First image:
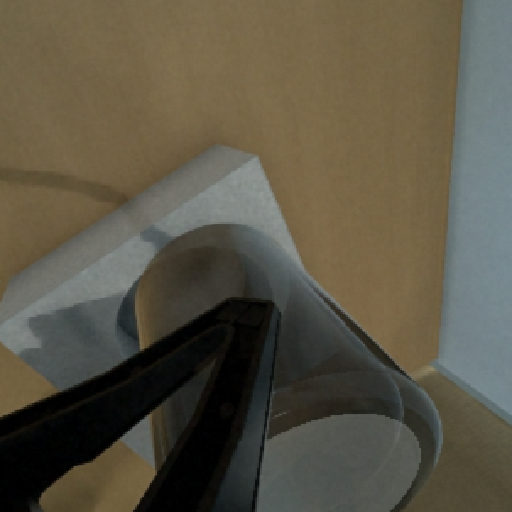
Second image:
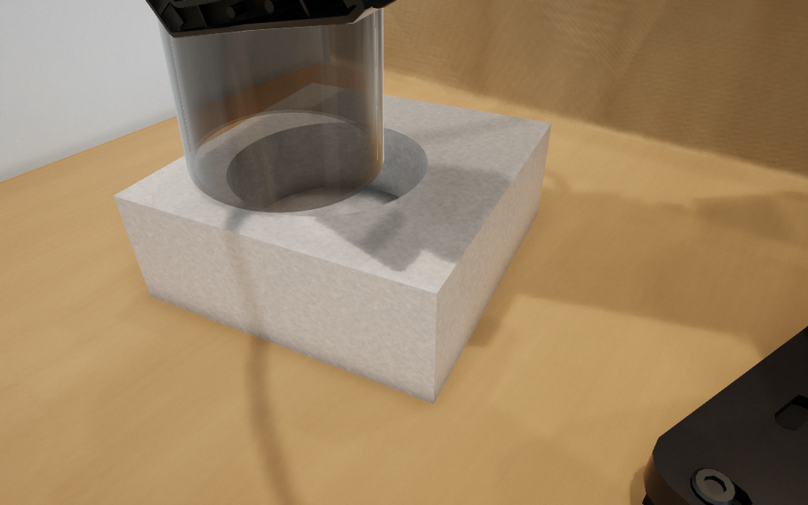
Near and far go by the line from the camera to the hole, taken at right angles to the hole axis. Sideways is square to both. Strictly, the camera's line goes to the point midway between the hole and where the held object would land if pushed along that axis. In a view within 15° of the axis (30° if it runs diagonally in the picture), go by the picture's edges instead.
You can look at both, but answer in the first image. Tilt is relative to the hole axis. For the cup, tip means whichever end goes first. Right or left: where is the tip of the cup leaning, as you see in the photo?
right
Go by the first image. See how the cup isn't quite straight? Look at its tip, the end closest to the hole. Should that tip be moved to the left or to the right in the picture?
Left
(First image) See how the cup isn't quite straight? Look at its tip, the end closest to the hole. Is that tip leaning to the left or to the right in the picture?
Right
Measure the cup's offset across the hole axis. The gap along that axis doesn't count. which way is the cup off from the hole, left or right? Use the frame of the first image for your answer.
right
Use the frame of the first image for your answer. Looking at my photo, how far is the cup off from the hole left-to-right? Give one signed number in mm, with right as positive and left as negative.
+12 mm
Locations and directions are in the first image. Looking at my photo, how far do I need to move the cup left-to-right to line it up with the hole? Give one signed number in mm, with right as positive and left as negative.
-12 mm
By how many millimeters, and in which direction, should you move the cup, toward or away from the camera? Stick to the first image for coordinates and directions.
8 mm away from the camera
